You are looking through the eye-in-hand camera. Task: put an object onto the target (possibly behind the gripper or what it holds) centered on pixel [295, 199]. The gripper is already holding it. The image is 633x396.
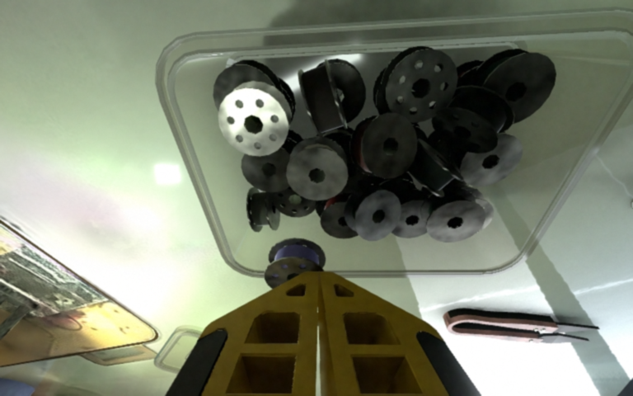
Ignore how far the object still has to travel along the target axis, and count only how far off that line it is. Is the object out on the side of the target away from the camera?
Yes
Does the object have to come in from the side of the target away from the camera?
Yes
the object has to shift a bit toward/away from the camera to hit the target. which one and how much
toward, 3.6 mm
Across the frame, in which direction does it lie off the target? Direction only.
right
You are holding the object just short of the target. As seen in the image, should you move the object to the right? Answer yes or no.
No
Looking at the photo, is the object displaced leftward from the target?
No
